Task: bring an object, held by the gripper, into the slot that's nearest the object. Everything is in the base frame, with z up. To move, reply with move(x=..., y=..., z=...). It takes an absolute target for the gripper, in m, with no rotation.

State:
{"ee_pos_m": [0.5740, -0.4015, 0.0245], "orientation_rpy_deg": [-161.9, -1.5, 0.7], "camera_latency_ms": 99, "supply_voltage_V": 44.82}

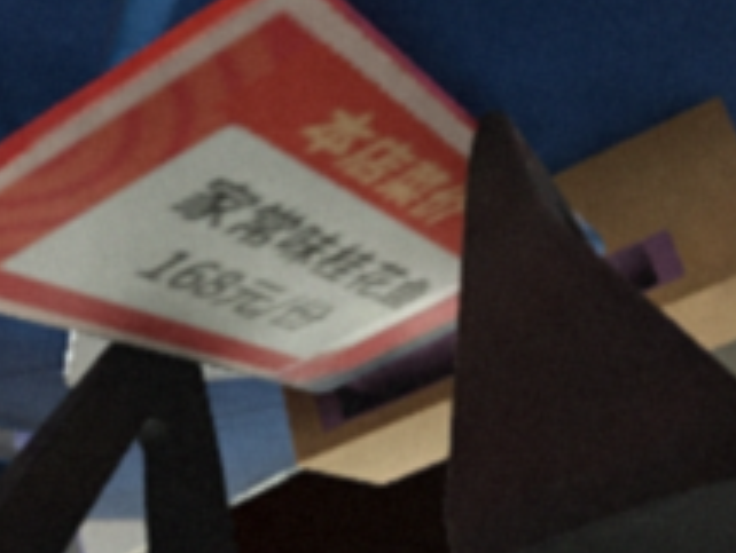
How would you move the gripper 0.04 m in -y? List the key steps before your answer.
Now at [0.5740, -0.4015, 0.0245]
Move by [0.0000, -0.0400, 0.0000]
x: 0.5740 + 0.0000 = 0.5740
y: -0.4015 - 0.0400 = -0.4415
z: 0.0245 + 0.0000 = 0.0245
Answer: move(x=0.5740, y=-0.4415, z=0.0245)
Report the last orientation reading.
[-161.9, -1.5, 0.7]
